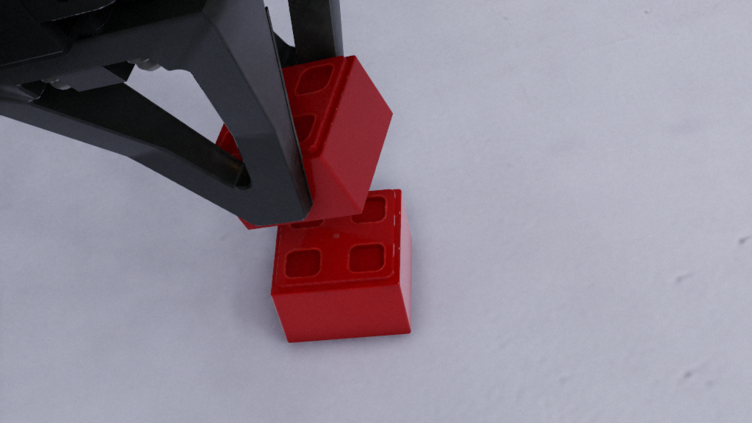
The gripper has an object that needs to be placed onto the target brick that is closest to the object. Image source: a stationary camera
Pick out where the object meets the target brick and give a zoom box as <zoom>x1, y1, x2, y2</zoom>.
<zoom>170, 50, 430, 310</zoom>
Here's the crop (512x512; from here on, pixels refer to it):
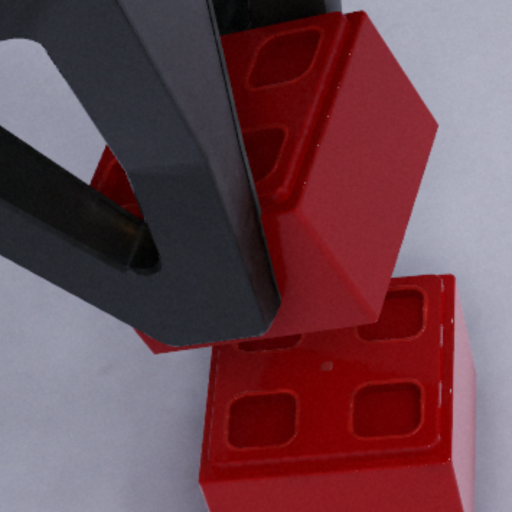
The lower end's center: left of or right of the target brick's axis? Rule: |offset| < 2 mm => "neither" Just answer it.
neither
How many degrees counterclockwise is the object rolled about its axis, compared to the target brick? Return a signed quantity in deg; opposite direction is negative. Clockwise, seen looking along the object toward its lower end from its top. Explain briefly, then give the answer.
Across its lower end, its midline runs from [188, 256] to [410, 220]
Matched to the target brick, that would run from [183, 277] to [414, 198]
So it's rolled about 13° clockwise
Final answer: -13
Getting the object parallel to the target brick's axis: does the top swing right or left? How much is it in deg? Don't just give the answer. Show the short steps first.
Lower end at [296, 238]
10 mm back along its center line: [255, 182]
If it were straight, that would be at [280, 178]
The difference has a component of 24.6 px left
At about 8.69 px/mm, that's 24.6 / 8.69 = 2.8 mm
Its top leans asin(2.8 / 10) = 16° that way, so its lower end points right
Final answer: right, 16°
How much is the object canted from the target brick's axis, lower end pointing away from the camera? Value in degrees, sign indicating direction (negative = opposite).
-6
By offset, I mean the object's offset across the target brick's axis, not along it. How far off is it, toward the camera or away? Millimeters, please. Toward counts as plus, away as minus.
-1.7 mm
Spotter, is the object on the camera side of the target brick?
No
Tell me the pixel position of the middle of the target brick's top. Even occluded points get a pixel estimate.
[326, 365]
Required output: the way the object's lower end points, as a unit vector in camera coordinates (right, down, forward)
[0.45, 0.63, 0.63]
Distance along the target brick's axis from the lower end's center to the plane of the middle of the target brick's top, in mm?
20.7 mm
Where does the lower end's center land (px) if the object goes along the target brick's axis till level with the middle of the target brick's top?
[329, 354]
